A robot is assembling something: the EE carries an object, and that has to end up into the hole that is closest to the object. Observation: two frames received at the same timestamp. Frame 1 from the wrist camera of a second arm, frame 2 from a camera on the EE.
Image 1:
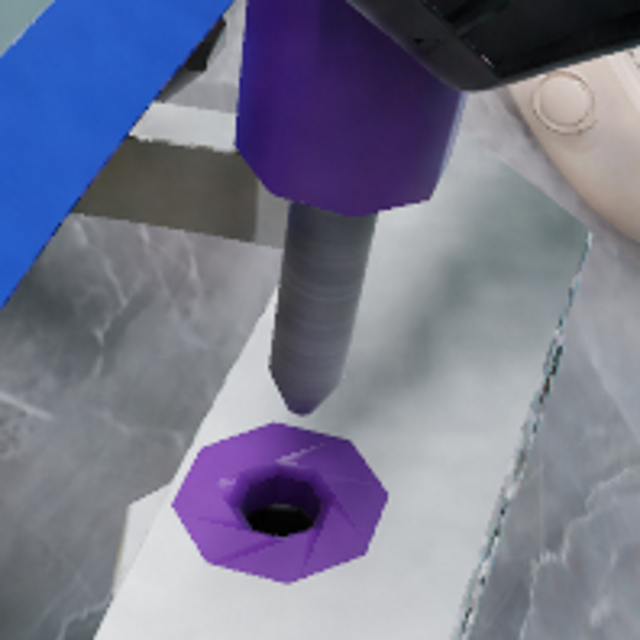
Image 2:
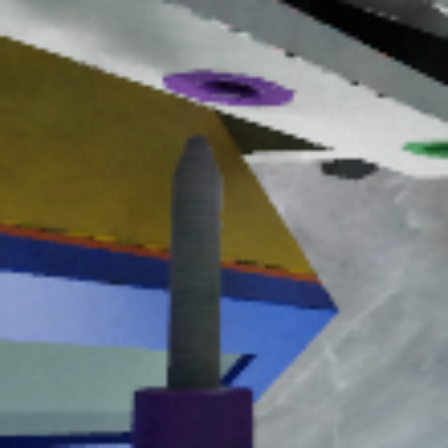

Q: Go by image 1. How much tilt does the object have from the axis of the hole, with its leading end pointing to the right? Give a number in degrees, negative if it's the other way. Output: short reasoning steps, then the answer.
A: Leading end at [300, 405]
30 mm back along its center line: [347, 131]
If it were straight, that would be at [309, 106]
The difference has a component of 38.2 px to the right
At about 15.81 px/mm, that's 38.2 / 15.81 = 2.4 mm
Its tail end leans asin(2.4 / 30) = 5° that way, so its leading end points to the left
=> -5
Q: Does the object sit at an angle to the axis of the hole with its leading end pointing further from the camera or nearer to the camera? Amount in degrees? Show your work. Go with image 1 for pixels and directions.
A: If it were straight, the object would be seen about 44° from end-on
It's seen about 39° from end-on
Its tail end leans 44 - 39 = 5° nearer to the camera, so its leading end points further from the camera
=> Further, 5 deg
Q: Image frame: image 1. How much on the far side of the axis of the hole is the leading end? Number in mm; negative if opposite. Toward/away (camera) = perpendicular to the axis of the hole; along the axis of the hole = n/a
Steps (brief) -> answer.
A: Image 1: leading end at [300, 405], hole at [280, 499]
Image 2: leading end at [197, 137], hole at [228, 90]
Let g be the gap along the axis, d the offset away from image 1's camera, and s the offset to the right in image 1
s ≈ 1.5 mm
In image 1 it looks 7.9 mm out along the axis: 0.64 g + 0.77 d - 0.01 s = 7.9
In image 2 it looks 6.2 mm out along the axis: 0.97 g - 0.11 d - 0.22 s = 6.2
Solving: g = 7.2 mm, d = 4.3 mm
=> +4.3
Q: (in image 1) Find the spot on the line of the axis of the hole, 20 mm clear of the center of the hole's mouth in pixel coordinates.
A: [282, 329]
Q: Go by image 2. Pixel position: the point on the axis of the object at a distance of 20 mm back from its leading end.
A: [195, 309]
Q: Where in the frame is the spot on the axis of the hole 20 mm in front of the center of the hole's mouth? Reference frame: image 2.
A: [209, 249]
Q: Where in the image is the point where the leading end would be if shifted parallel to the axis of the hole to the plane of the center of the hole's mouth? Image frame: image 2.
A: [204, 81]
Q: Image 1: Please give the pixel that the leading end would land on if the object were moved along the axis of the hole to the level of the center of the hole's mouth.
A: [299, 462]
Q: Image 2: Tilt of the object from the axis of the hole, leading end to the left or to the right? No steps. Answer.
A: Left
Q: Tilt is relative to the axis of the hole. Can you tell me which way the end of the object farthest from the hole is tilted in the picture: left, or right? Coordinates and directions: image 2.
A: Right
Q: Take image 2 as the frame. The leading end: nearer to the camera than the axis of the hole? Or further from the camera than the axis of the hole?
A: Nearer
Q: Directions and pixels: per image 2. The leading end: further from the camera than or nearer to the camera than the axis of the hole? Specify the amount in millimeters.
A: Nearer, 3.2 mm
